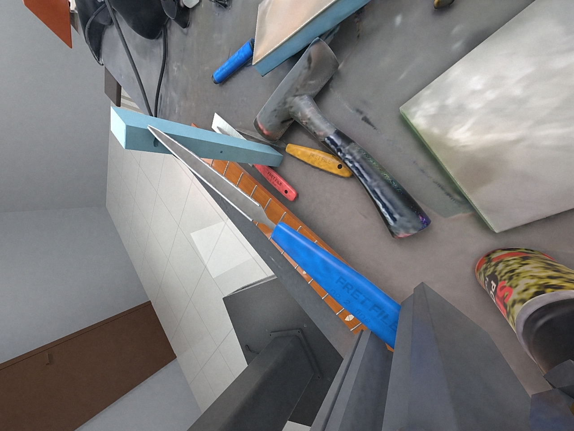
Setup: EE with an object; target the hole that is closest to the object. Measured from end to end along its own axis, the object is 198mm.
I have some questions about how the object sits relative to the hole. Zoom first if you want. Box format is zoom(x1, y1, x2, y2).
zoom(110, 90, 210, 190)
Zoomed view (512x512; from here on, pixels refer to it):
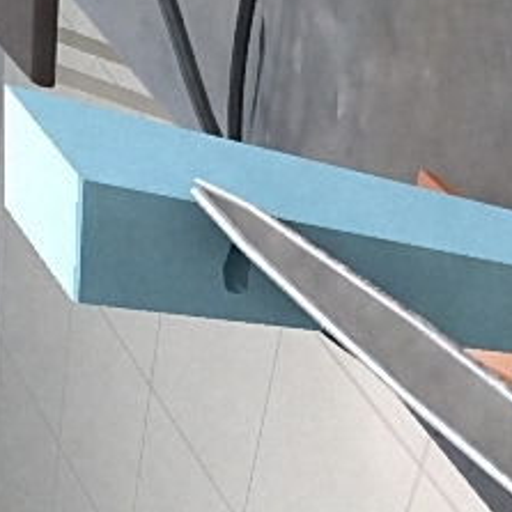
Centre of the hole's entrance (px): [236, 264]
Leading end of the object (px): [197, 188]
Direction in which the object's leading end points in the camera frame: [-0.76, -0.59, 0.26]
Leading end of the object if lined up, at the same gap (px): [239, 267]
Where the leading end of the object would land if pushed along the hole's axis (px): [194, 185]
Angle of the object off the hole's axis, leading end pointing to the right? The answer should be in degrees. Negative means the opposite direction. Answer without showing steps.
-7
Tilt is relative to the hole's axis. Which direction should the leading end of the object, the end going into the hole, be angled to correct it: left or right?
right
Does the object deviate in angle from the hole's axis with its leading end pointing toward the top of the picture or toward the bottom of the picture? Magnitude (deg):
Up, 5°
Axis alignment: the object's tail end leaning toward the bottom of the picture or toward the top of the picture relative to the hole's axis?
Down
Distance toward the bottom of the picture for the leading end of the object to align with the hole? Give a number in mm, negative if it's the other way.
10.9
